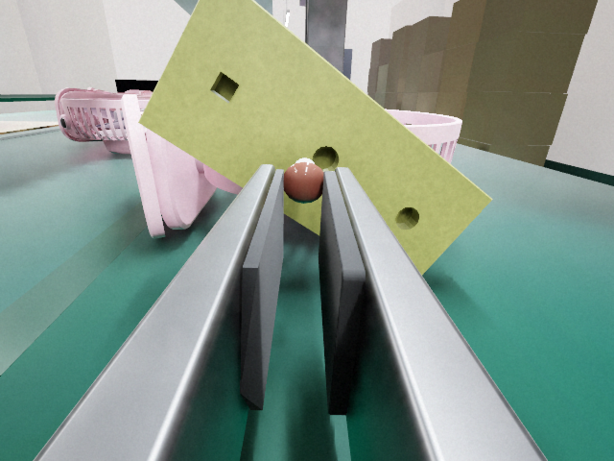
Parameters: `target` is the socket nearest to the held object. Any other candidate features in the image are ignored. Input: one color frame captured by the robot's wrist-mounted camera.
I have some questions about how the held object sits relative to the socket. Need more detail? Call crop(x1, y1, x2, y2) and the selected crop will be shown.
crop(250, 110, 380, 240)
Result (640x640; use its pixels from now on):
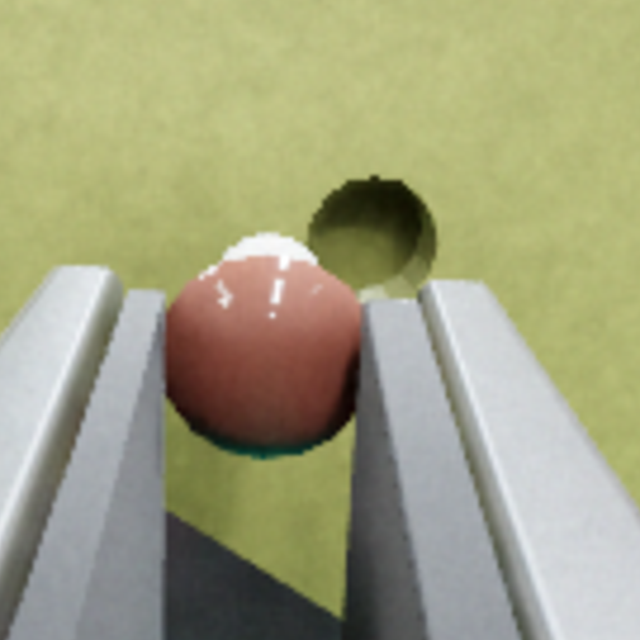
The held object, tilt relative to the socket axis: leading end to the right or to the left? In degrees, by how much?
5 deg right
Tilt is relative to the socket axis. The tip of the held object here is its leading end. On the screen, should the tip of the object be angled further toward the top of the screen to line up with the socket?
No
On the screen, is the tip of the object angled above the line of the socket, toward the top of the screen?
Yes
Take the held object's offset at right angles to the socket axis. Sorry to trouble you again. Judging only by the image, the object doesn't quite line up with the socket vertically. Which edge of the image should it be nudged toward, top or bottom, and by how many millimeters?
Bottom, 2.1 mm
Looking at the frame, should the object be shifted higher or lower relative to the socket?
Lower
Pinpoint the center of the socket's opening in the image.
(372, 245)
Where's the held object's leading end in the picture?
(268, 286)
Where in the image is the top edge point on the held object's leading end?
(268, 234)
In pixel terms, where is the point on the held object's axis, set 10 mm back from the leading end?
(266, 365)
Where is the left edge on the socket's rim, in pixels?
(305, 246)
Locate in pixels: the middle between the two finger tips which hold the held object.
(261, 524)
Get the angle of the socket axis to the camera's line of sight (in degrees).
14
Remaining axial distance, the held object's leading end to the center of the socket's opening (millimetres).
Hard to tell when looking along the axis: about 16 to 29 mm. A side view would settle it.
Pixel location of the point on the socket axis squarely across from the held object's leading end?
(424, 317)
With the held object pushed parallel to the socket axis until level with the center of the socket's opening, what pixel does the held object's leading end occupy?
(244, 218)
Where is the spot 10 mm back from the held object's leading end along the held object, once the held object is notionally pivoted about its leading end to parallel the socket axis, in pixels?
(282, 325)
